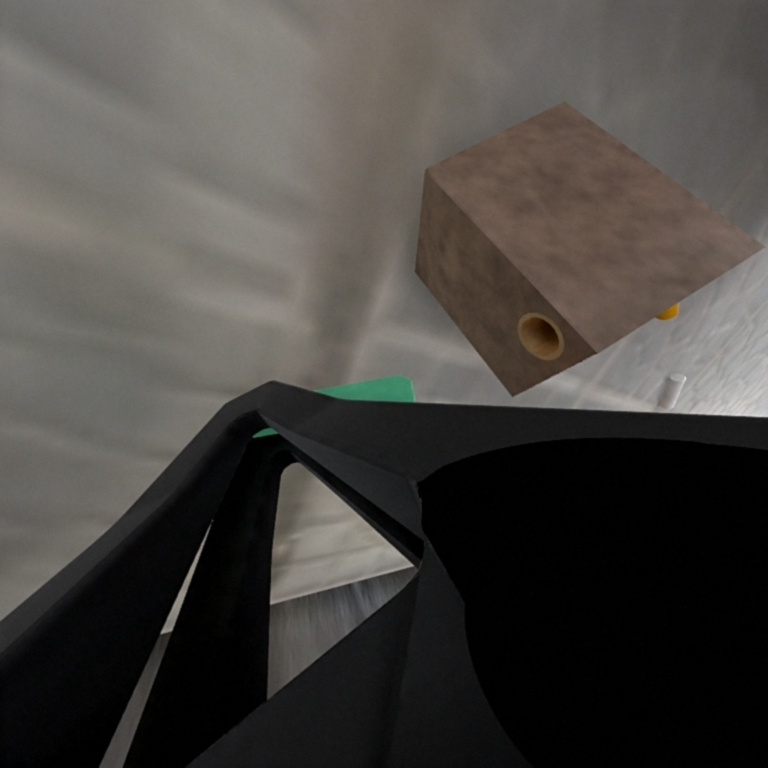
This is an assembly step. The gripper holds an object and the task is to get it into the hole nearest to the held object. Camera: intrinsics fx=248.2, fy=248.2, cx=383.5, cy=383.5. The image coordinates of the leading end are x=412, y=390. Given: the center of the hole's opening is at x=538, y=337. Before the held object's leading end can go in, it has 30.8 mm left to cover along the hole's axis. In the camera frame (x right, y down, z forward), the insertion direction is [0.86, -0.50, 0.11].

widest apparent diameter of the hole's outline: 44 px
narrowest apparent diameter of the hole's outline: 31 px
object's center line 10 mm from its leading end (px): x=372, y=398
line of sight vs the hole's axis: 52 degrees
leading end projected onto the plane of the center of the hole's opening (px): x=518, y=328
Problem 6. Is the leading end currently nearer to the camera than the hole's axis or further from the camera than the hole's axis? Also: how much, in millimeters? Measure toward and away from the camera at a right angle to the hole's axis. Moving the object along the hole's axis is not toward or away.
further, 4.0 mm
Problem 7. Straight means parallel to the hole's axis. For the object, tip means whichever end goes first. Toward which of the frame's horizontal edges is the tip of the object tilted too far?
Toward the bottom edge
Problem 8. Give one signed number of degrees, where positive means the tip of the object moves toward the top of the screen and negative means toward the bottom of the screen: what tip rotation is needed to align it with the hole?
21
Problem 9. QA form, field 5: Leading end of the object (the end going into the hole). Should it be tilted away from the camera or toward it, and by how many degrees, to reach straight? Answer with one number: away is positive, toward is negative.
16°
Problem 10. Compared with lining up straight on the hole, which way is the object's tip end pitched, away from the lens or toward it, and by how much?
Toward the lens, 16°
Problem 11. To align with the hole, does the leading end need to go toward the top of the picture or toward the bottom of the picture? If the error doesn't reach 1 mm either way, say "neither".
down
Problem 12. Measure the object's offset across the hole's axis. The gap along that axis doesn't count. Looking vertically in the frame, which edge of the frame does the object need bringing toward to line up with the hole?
The bottom edge
